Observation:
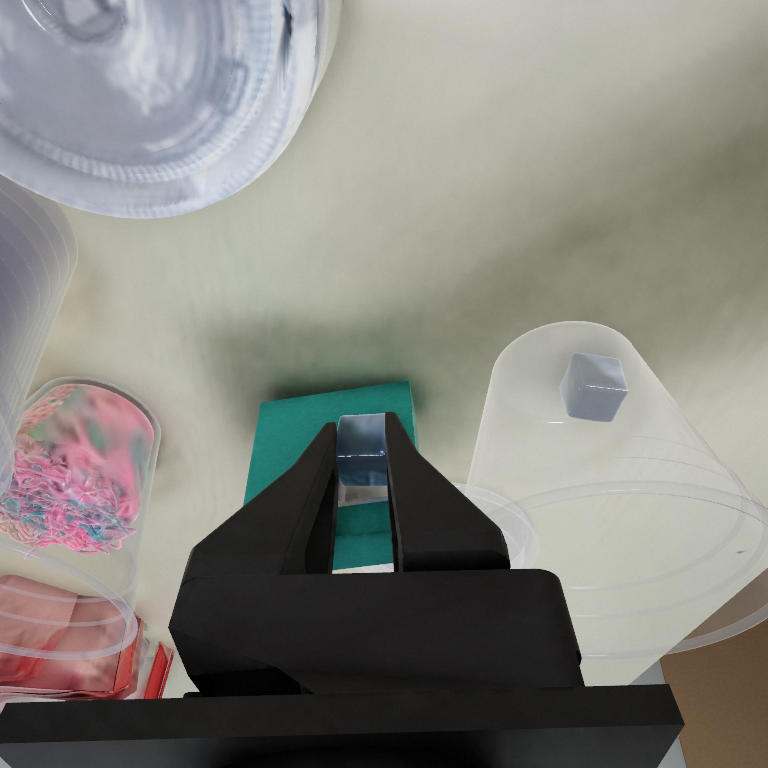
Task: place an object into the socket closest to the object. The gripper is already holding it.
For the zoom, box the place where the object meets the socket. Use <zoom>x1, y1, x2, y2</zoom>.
<zoom>310, 400, 440, 530</zoom>
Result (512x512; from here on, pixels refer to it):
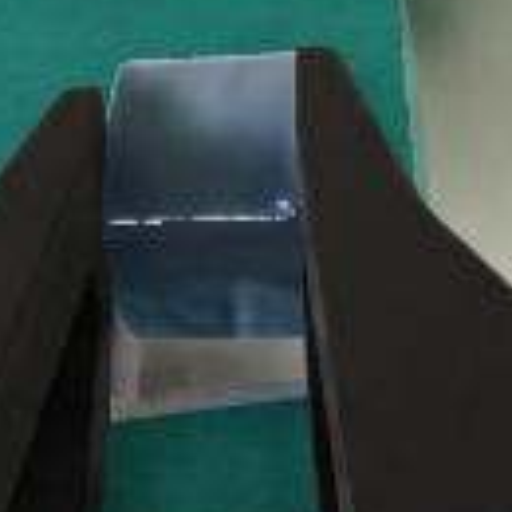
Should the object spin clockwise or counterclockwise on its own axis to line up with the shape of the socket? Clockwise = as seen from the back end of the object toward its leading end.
Counterclockwise
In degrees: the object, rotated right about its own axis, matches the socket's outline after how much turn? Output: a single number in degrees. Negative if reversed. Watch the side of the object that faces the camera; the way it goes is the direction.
8
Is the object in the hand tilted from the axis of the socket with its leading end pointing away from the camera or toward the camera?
Away
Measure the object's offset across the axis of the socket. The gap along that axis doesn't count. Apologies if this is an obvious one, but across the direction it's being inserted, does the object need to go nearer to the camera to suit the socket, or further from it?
further
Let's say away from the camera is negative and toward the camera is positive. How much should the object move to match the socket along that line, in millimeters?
-2 mm
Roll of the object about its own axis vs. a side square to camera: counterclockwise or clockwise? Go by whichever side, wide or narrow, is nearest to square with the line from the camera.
Clockwise
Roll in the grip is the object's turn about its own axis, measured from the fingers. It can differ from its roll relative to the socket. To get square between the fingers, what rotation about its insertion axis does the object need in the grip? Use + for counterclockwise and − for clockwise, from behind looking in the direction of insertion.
6°
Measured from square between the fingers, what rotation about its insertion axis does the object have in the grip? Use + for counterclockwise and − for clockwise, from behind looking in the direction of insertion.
-6°
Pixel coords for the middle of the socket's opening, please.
[226, 290]
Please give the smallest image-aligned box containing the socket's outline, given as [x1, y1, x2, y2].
[105, 185, 351, 403]
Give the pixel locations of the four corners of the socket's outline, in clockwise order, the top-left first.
[111, 216], [339, 185], [351, 371], [105, 403]
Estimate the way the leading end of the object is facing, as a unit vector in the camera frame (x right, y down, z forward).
[0.16, 0.65, 0.74]
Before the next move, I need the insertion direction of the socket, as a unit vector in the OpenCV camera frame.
[0.17, 0.72, 0.68]
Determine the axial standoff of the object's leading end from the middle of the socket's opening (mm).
6 mm
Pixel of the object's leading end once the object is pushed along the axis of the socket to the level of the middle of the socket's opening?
[254, 301]
